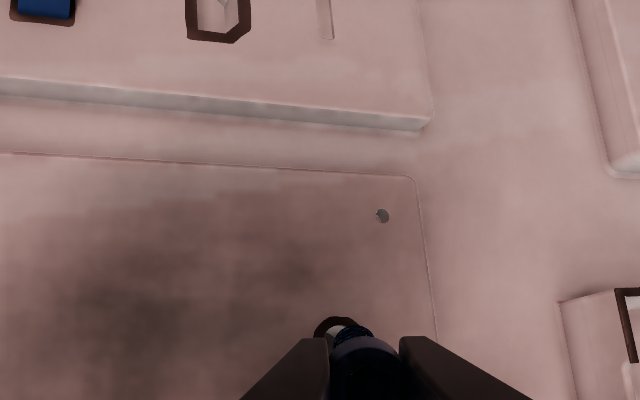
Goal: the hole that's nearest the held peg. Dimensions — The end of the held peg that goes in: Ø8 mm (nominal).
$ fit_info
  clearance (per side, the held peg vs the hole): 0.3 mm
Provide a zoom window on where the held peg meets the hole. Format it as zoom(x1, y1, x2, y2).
zoom(250, 110, 540, 400)
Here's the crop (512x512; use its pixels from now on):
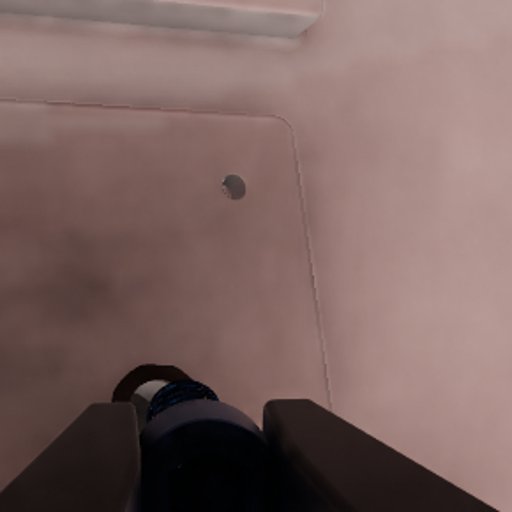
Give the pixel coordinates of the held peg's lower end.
[184, 416]
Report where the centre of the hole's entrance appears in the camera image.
[161, 417]
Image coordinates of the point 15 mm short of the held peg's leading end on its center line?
[196, 453]
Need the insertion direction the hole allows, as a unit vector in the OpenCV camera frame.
[-0.39, 0.31, 0.87]
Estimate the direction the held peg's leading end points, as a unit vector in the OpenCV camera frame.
[-0.02, -0.02, 1.00]
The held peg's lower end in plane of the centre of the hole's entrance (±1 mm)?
no
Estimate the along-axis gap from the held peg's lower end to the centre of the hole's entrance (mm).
16.0
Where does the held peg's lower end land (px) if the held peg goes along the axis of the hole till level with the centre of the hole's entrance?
[124, 434]
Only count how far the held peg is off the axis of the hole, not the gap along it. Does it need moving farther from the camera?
Yes.
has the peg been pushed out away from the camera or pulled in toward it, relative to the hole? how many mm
pulled in toward the camera, 5.1 mm
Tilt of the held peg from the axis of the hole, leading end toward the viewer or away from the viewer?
away
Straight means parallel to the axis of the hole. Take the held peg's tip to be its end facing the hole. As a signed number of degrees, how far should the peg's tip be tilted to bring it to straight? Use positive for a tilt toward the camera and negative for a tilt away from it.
+26.6°
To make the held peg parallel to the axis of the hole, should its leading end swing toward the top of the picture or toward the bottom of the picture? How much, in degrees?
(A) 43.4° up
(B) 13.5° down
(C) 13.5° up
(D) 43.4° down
B
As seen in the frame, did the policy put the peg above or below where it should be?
Below
